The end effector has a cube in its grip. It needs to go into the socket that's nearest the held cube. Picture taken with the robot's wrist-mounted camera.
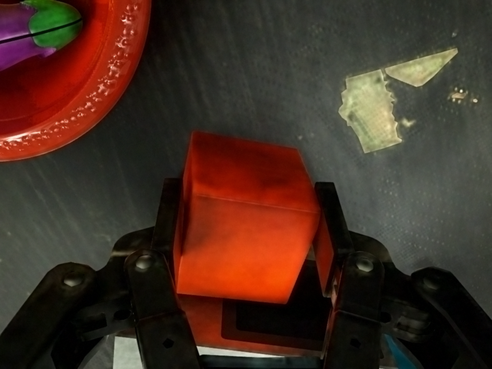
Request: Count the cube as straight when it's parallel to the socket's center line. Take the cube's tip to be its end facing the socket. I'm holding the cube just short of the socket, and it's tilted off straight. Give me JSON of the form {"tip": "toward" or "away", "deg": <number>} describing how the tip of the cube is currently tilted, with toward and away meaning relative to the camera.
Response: {"tip": "away", "deg": 6.9}
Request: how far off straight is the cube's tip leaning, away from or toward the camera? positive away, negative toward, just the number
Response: +6.9°
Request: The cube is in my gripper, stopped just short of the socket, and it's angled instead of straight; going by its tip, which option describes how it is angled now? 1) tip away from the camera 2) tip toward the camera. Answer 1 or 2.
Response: 1
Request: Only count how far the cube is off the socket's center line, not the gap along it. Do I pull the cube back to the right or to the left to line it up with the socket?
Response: right
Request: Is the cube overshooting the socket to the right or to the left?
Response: left
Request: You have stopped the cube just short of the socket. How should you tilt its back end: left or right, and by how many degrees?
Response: Left, 6.1°
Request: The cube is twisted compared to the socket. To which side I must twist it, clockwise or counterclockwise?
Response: Clockwise
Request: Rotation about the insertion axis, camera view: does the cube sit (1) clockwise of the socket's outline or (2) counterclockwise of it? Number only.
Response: 2
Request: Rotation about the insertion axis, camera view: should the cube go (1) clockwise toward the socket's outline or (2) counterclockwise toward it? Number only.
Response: 1
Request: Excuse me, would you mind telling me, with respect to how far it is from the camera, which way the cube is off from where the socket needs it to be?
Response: Too far from the camera
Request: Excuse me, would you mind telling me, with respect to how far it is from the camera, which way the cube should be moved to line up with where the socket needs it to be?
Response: Nearer the camera
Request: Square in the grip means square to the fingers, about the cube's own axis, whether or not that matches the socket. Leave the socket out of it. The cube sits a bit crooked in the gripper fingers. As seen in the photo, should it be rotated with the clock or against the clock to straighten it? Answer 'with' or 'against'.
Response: with
